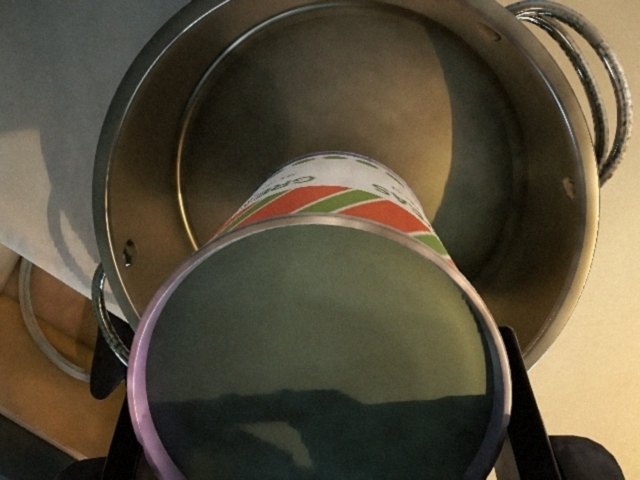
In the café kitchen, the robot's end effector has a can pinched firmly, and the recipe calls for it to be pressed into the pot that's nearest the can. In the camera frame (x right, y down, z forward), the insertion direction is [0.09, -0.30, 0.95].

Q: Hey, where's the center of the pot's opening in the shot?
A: [336, 231]
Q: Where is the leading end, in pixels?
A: [332, 247]
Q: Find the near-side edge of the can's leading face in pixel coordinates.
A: [353, 153]
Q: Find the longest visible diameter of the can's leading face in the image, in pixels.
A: 191 px
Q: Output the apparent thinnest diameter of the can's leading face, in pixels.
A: 184 px
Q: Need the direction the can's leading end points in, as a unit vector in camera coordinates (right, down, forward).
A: [0.05, -0.25, 0.97]
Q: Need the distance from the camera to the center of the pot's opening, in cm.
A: 24.1 cm
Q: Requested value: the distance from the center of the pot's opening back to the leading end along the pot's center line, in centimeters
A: 2.43 cm
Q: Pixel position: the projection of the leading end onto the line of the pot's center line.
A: [333, 248]
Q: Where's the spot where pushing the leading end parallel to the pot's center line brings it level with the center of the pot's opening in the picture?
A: [336, 229]
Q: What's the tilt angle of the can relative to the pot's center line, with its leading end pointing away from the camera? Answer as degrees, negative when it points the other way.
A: 3
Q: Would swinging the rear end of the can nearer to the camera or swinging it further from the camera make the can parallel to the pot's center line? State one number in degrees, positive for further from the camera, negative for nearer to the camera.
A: 3
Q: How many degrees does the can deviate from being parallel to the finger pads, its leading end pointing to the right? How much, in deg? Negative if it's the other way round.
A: 0
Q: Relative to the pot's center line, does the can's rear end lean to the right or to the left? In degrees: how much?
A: right, 2°
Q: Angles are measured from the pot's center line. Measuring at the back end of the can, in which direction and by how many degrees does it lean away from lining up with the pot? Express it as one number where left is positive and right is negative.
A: -2°
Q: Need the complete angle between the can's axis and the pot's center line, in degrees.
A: 3°
